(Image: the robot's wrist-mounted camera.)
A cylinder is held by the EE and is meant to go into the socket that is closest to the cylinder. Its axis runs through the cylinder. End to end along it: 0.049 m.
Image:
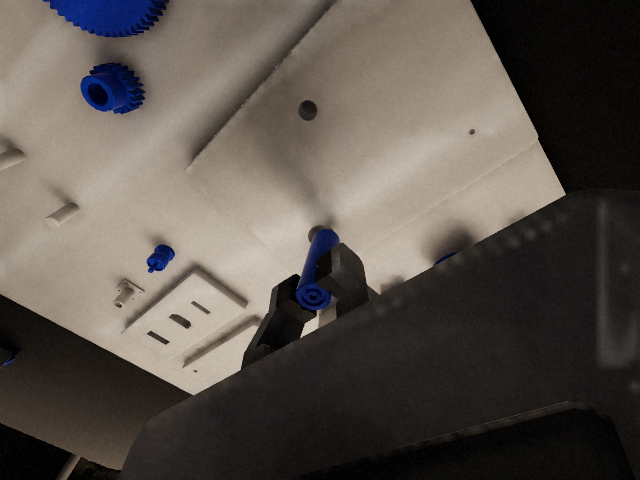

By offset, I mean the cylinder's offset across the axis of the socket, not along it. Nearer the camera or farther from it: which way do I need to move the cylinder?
Farther from it.
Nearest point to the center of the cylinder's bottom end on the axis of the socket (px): (320, 245)
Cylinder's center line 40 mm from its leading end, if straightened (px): (321, 289)
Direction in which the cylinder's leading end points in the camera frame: [0.14, -0.51, 0.85]
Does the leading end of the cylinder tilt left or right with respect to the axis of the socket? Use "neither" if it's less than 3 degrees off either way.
Right
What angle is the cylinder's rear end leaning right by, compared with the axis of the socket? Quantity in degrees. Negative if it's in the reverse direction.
-4
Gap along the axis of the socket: 8.5 mm
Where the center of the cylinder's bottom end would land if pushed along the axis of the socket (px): (327, 232)
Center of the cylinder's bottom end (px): (326, 240)
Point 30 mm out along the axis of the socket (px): (317, 268)
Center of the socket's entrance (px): (321, 236)
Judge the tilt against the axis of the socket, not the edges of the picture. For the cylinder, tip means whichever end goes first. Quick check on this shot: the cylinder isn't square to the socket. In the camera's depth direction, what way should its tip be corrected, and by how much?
Toward the camera, 4°
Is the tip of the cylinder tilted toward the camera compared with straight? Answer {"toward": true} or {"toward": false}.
{"toward": false}
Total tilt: 6 degrees
